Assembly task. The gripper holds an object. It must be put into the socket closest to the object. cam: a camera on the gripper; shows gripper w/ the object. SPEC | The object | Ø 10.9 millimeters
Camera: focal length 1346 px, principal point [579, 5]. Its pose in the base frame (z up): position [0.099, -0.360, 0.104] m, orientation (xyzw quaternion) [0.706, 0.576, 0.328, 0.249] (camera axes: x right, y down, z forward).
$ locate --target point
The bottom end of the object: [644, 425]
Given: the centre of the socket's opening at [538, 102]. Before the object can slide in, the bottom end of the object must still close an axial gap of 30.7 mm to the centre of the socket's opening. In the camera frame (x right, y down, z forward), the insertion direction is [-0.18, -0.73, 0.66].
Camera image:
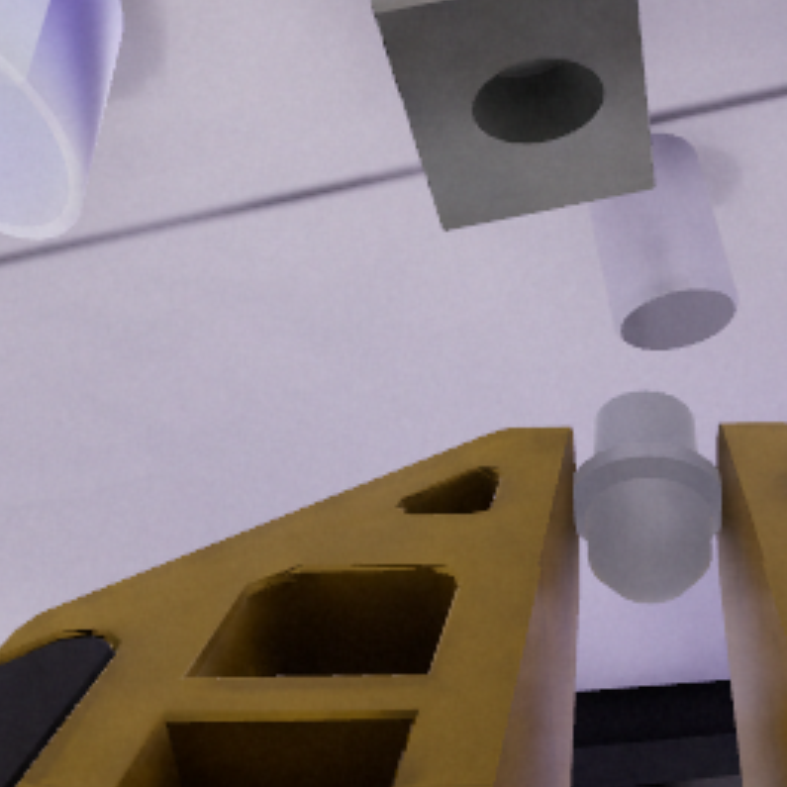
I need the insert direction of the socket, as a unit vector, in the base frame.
[0.00, 0.00, -1.00]

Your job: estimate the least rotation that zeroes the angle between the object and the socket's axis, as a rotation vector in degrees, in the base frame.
[-8, 17, 0]

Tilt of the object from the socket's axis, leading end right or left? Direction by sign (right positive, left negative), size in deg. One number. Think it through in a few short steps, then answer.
Leading end at [644, 425]
10 mm back along its center line: [649, 545]
If it were straight, that would be at [675, 562]
The difference has a component of 21.8 px left
At about 14.83 px/mm, that's 21.8 / 14.83 = 1.5 mm
Its rear end leans asin(1.5 / 10) = 9° that way, so its leading end points right
Answer: 9

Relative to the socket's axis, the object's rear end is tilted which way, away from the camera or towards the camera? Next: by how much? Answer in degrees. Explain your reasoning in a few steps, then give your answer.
If it were straight, the object would be seen about 66° from end-on
It's seen about 50° from end-on
Its rear end leans 66 - 50 = 16° towards the camera, so its leading end points away from the camera
Answer: Towards, 16°

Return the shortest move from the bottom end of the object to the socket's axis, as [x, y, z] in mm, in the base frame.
[-0.5, -2.9, 0.0]

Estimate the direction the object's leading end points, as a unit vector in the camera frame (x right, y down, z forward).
[0.01, -0.53, 0.85]

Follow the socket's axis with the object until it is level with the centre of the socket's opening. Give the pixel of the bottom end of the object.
[572, 99]
